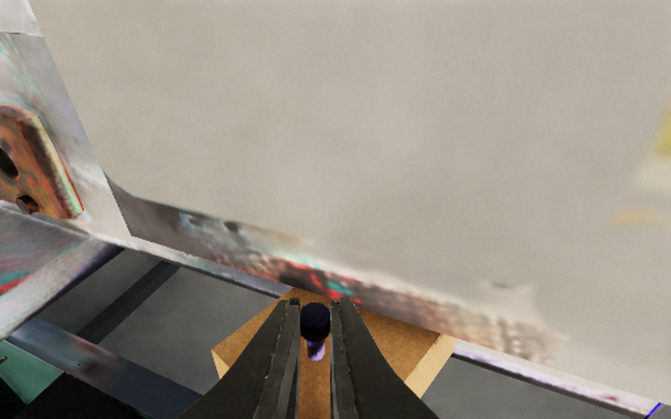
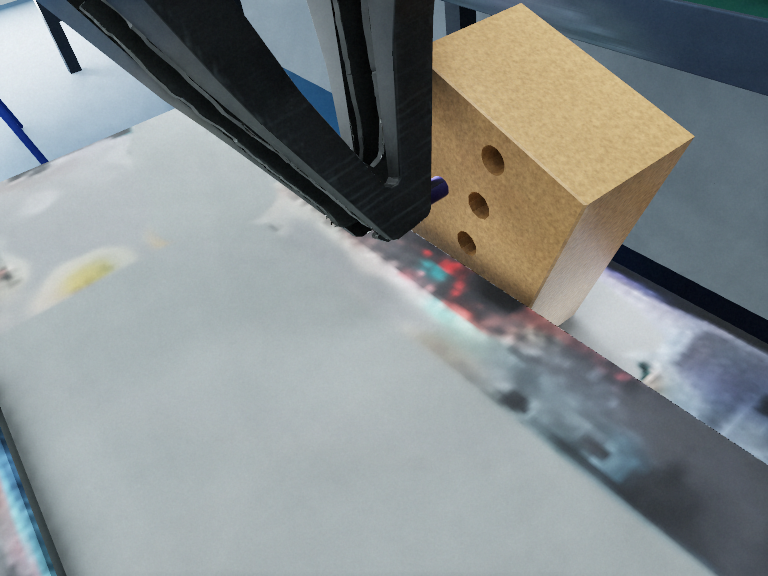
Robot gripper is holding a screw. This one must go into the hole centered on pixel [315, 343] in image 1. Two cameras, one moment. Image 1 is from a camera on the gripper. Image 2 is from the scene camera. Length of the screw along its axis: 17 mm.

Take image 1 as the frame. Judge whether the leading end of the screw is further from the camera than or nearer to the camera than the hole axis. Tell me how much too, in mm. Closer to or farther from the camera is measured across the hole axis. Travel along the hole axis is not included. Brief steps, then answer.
Image 1: leading end at (315, 354), hole at (315, 343)
Image 2: leading end at (442, 185), hole at (478, 205)
Let g be the gap along the axis, d the offset away from image 1's camera, and s the offset to the right in image 1
s ≈ 0.1 mm
In image 1 it looks -2.8 mm out along the axis: 0.57 g + 0.82 d = -2.8
In image 2 it looks 4.5 mm out along the axis: 0.84 g + 0.16 d + 0.52 s = 4.5
Solving: g = 6.9 mm, d = -8.2 mm
Answer: Nearer, 8.2 mm

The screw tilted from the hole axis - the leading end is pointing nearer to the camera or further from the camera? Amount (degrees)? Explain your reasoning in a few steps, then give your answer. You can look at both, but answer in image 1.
Leading end at (315, 354)
10 mm back along its center line: (315, 331)
If it were straight, that would be at (314, 332)
The difference has a component of 0.8 px further from the camera
At about 3.15 px/mm, that's 0.8 / 3.15 = 0.3 mm
Its back end leans asin(0.3 / 10) = 2° that way, so its leading end points nearer to the camera
Answer: Nearer, 2°
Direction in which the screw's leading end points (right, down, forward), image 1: [-0.01, 0.83, 0.56]
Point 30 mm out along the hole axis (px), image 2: (372, 267)
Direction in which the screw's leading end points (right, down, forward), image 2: [0.79, -0.50, 0.35]
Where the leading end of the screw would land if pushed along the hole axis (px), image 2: (466, 172)
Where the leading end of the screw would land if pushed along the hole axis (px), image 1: (316, 367)

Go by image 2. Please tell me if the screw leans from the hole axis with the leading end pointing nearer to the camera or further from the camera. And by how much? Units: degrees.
Nearer, 1°
